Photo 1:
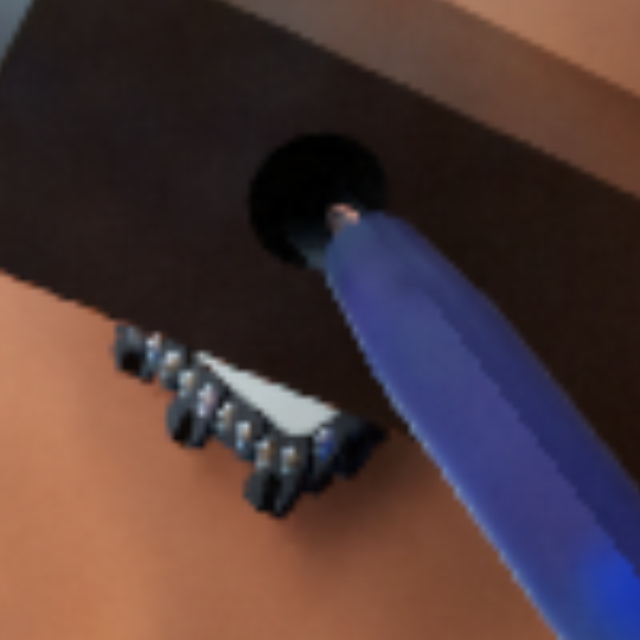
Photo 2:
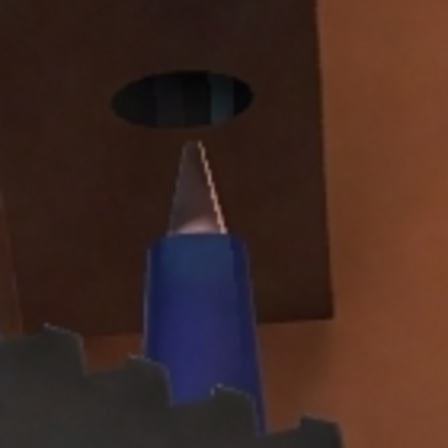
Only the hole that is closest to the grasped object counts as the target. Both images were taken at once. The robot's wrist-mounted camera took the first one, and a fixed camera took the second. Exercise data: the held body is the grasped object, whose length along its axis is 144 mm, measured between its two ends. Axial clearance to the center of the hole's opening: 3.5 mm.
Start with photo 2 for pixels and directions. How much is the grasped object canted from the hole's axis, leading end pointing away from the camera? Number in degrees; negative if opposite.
-4
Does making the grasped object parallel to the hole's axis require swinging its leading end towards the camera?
No
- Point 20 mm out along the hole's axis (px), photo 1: (401, 308)
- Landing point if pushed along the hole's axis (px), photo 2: (189, 99)
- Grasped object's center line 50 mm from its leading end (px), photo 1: (610, 551)
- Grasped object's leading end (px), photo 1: (335, 212)
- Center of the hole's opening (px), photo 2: (182, 99)
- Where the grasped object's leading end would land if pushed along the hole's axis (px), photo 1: (321, 194)
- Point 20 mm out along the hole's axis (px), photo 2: (199, 353)
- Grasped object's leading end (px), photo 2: (192, 143)
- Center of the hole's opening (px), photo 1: (318, 200)
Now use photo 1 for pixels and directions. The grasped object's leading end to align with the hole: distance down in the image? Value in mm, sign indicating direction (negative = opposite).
0
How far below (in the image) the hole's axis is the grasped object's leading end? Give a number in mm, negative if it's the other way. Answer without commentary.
0
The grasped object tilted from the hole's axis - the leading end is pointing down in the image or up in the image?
Up
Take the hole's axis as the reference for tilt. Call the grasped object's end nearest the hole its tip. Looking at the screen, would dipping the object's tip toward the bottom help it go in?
Yes
